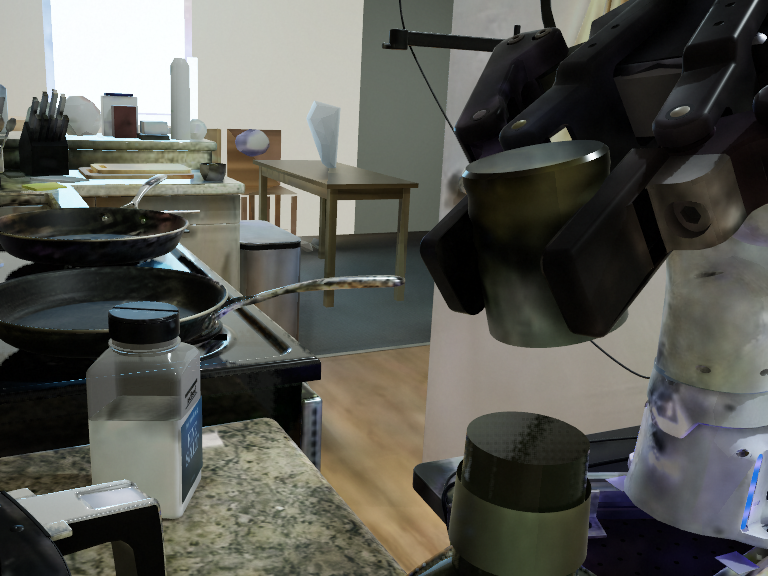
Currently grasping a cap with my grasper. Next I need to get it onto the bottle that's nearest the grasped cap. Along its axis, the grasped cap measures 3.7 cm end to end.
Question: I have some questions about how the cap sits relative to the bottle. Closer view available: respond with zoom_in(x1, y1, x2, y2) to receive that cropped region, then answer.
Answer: zoom_in(310, 80, 730, 500)
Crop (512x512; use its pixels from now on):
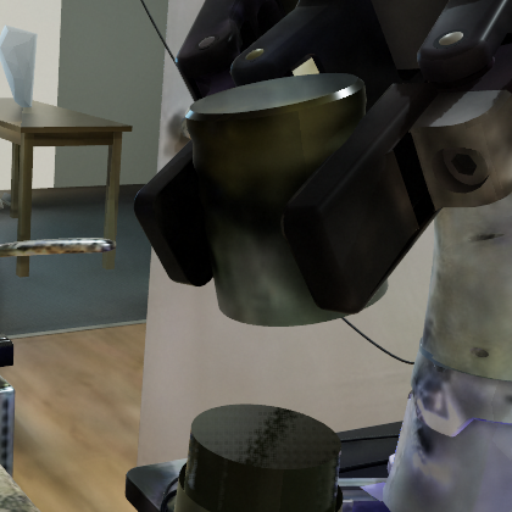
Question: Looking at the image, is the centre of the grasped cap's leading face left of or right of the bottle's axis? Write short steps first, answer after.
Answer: Lower end at [301, 292], bottle at [265, 434]
Gap along the axis ≈ 25.9 mm
Pushed straight on, it lands at [286, 421]
Its miss has a component of 20.2 px right
Scale that way ≈ 5.44 px/mm
Offset = 20.2 / 5.44 = 3.7 mm
Answer: right
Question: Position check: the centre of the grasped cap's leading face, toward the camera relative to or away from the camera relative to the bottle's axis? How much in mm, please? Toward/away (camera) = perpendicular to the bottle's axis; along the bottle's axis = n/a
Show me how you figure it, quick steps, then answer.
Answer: Lower end at [301, 292], bottle at [265, 434]
Gap along the axis ≈ 25.9 mm
Pushed straight on, it lands at [286, 421]
Its miss has a component of 15.3 px away from the camera
Scale that way ≈ 2.17 px/mm
Offset = 15.3 / 2.17 = 7.1 mm
Answer: 7.1 mm away
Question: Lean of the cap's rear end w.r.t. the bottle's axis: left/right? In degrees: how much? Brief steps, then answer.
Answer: Lower end at [301, 292]
30 mm back along its center line: [277, 133]
If it were straight, that would be at [319, 129]
The difference has a component of 40.7 px left
At about 5.81 px/mm, that's 40.7 / 5.81 = 7.0 mm
Its rear end leans asin(7.0 / 30) = 13° that way, so its lower end points right
Answer: 13° left
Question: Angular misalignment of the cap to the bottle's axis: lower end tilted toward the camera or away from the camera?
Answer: away
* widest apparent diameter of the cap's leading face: 171 px
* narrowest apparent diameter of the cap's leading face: 61 px
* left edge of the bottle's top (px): [190, 423]
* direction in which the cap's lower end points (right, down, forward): [0.20, 0.93, 0.29]
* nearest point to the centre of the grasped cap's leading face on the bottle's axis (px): [279, 300]
